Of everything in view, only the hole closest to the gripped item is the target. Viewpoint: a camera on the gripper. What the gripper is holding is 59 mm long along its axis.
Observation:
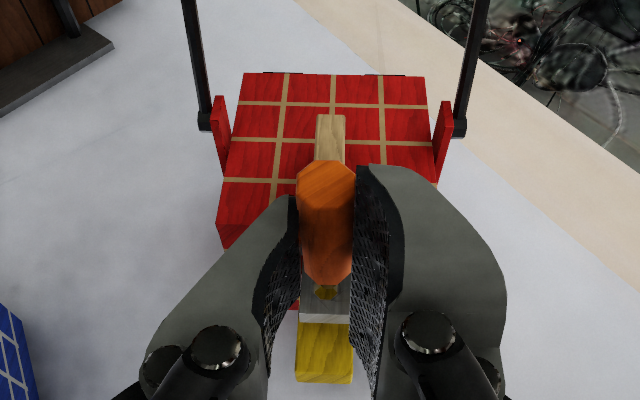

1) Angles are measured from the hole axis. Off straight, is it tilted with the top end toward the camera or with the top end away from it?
Top toward
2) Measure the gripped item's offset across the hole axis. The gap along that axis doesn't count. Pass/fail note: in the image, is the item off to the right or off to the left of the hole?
Off to the right
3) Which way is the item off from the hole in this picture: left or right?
right
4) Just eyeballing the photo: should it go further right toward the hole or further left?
It should go further left.
